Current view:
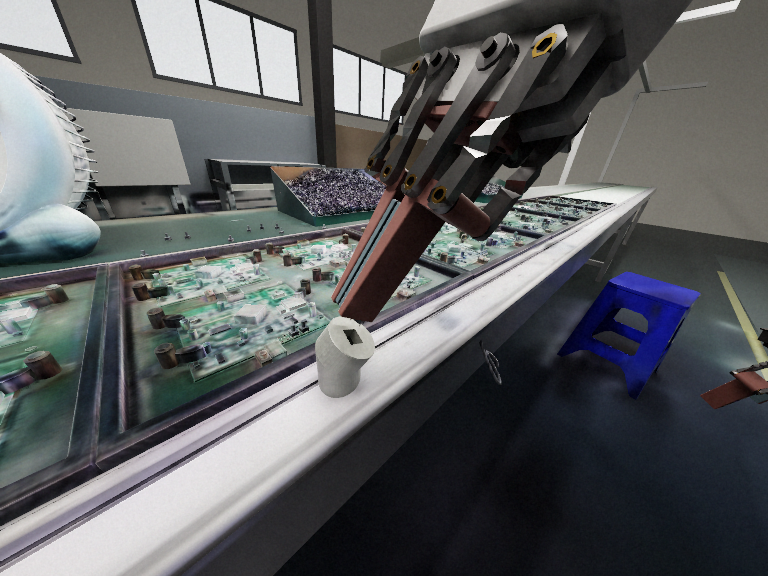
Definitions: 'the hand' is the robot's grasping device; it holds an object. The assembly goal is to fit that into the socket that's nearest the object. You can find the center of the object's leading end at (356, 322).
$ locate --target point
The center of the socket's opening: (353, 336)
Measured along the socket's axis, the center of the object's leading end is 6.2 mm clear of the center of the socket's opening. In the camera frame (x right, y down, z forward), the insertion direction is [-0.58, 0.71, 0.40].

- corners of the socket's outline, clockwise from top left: (342, 329), (355, 328), (363, 342), (350, 344)
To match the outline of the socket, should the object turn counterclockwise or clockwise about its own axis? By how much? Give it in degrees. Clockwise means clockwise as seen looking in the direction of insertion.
Can't tell exactly from this view: somewhere between 29° clockwise and 4° counterclockwise. I'd look again from closer, or from another side.
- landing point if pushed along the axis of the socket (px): (351, 328)
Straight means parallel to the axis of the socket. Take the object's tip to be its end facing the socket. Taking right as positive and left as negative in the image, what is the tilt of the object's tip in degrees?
9°
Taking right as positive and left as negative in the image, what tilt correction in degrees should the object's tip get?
-9°
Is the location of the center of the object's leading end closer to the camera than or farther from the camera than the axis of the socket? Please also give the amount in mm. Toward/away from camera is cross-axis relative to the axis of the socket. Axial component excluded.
4 mm farther
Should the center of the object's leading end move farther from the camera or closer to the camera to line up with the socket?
closer
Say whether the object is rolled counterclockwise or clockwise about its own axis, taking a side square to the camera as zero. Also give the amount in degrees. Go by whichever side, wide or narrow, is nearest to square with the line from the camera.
Can't tell exactly from this view: somewhere between 42° clockwise and 8° clockwise. A closer look or another angle would help.
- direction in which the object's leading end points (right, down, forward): [-0.47, 0.82, 0.34]
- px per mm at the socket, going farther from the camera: 1.1
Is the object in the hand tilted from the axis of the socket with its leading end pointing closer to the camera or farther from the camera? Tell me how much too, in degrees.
3° closer
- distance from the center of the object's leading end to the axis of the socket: 6 mm
